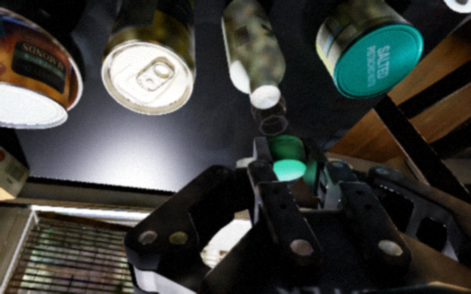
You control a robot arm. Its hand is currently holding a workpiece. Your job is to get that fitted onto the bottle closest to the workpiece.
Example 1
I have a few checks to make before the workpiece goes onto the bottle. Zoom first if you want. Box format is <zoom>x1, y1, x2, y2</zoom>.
<zoom>230, 110, 330, 210</zoom>
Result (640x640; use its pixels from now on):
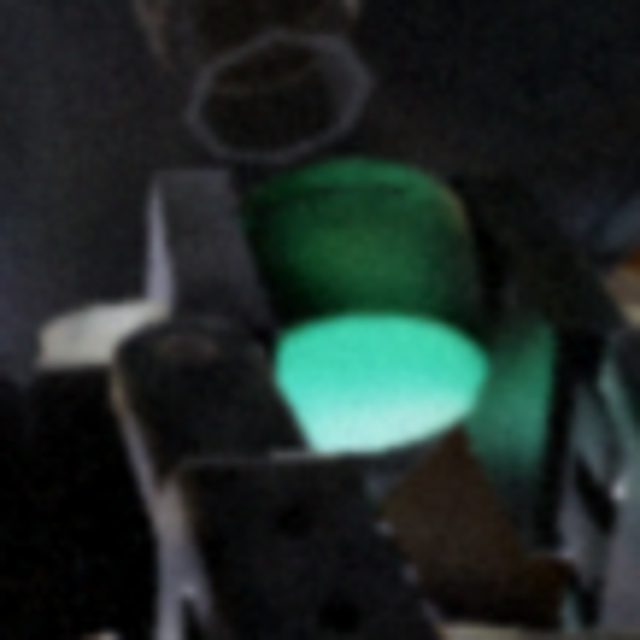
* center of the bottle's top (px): (276, 99)
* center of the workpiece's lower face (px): (339, 240)
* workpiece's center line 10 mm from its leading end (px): (350, 321)
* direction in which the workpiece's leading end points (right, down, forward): [0.00, -0.78, 0.62]
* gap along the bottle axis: 2.0 cm
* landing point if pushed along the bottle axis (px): (295, 95)
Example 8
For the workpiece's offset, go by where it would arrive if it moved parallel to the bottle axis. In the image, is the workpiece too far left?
No
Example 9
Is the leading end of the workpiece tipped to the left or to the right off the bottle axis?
right
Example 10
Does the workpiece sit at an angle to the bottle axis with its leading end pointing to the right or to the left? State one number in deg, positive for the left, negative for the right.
-7
